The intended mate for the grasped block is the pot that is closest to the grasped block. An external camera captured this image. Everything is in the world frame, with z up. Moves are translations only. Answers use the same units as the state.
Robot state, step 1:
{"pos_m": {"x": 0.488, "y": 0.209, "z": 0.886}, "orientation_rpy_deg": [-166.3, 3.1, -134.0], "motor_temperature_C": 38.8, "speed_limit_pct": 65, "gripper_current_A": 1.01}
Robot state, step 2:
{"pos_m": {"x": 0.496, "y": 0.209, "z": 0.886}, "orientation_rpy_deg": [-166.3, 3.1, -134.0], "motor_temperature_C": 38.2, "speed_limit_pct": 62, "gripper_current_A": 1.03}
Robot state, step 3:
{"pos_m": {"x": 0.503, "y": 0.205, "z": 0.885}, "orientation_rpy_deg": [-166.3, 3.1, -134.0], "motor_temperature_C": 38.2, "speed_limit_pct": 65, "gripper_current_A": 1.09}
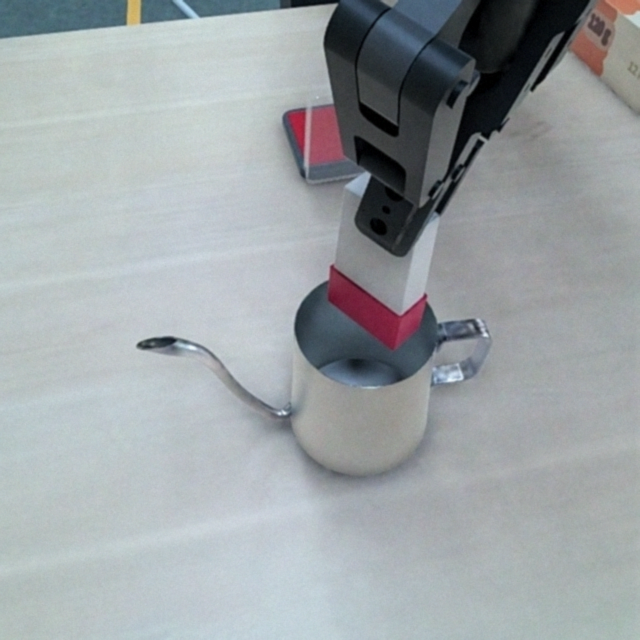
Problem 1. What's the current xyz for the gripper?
{"x": 0.503, "y": 0.205, "z": 0.885}

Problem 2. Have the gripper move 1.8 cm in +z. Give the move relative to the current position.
{"x": 0.000, "y": 0.000, "z": 0.018}
